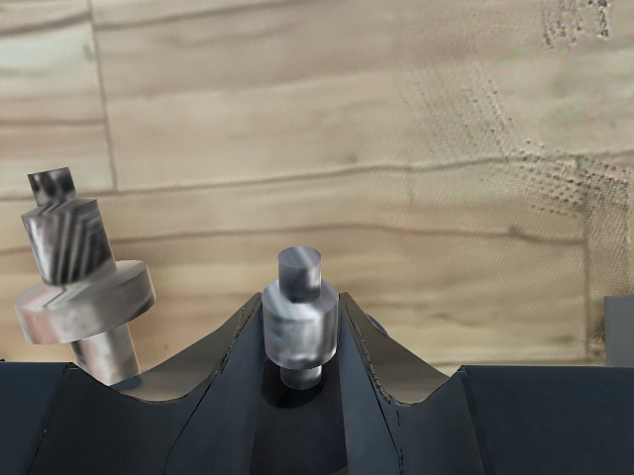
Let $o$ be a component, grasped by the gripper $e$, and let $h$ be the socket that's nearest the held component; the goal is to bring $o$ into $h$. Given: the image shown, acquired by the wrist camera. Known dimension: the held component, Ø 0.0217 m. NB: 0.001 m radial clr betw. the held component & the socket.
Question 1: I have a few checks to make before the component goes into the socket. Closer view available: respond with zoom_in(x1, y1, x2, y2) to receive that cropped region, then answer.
zoom_in(190, 210, 440, 460)
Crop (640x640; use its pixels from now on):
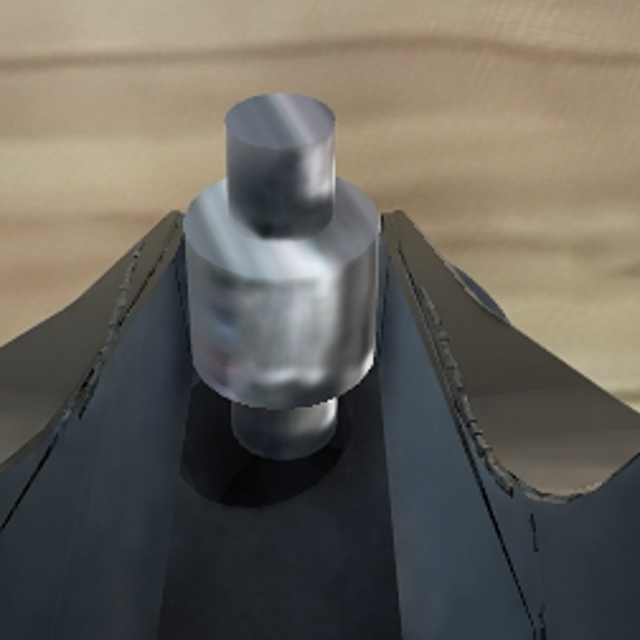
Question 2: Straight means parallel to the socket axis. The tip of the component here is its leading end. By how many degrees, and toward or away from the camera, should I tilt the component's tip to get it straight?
7 degrees, away from the camera.
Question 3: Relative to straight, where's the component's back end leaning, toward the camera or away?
It's leaning away from the camera.
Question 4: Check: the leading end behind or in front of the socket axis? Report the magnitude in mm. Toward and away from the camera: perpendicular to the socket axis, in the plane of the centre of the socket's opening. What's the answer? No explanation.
4.4 mm in front
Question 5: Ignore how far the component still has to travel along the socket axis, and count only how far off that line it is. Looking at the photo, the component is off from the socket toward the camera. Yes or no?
Yes
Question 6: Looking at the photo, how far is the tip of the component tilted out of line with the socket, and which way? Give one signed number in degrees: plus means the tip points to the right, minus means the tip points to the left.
-14°
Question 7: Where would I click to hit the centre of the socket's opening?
[261, 424]
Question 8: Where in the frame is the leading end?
[284, 421]
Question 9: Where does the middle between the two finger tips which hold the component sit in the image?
[283, 200]
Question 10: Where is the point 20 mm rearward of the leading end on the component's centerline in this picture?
[282, 291]
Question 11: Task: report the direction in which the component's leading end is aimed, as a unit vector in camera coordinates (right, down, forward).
[0.00, 0.88, 0.47]
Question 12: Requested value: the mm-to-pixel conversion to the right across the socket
7.9
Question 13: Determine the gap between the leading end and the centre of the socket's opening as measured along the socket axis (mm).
4.5
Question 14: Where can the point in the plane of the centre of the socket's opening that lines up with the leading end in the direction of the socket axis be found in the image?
[291, 442]
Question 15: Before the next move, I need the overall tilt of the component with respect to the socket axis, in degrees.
16
